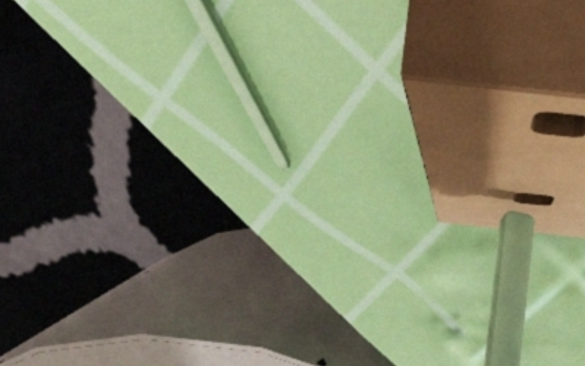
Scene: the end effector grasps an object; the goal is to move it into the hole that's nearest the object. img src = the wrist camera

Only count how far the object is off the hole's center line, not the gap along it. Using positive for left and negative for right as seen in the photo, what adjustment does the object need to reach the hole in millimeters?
-3 mm
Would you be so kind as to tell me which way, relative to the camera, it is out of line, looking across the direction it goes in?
Toward the camera
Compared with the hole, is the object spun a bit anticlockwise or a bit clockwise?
clockwise
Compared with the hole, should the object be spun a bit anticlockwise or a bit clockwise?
anticlockwise
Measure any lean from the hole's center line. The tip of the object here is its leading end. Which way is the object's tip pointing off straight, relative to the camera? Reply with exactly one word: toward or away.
away
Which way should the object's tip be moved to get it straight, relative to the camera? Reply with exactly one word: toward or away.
toward
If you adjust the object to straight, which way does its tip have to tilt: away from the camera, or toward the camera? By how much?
Toward the camera, 10.8 degrees
